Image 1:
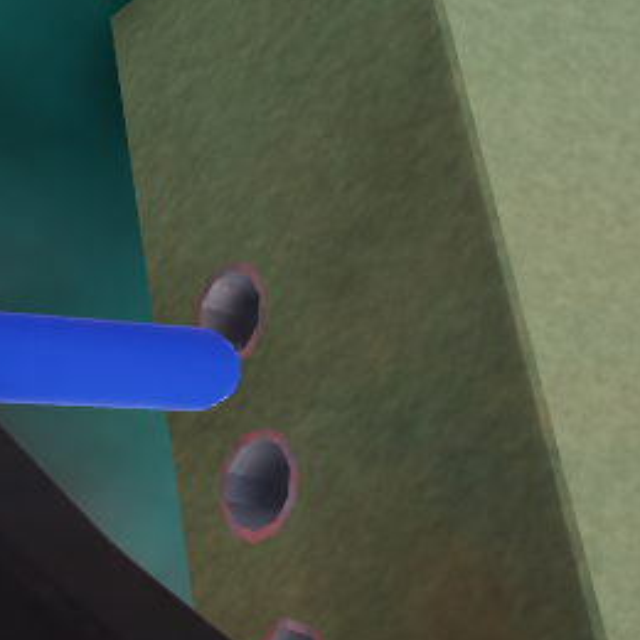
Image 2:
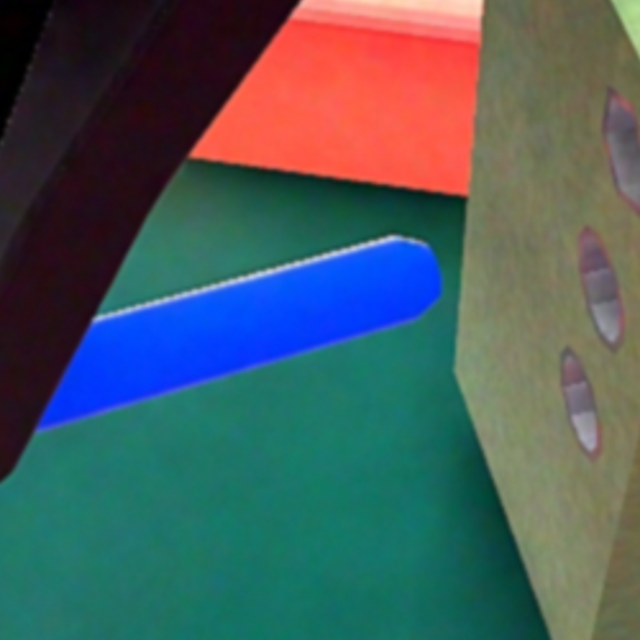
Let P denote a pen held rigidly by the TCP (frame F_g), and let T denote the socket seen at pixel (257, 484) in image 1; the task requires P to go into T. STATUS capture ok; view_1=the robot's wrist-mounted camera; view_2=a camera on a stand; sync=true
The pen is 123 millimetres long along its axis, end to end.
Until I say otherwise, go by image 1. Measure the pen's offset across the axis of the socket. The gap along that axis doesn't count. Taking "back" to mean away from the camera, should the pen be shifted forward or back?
back
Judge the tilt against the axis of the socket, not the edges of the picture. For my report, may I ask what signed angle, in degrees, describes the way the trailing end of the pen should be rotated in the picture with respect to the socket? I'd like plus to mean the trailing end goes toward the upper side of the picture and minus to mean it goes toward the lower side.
+8.2°
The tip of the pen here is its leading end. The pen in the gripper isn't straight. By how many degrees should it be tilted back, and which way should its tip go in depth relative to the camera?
3.4°, tip away from the camera
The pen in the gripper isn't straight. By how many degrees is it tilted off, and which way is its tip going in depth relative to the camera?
3.4°, tip toward the camera
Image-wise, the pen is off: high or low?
High
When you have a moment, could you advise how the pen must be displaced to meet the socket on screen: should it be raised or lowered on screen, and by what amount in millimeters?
Lowered, 10.0 mm
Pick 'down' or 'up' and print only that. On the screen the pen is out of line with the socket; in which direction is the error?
up
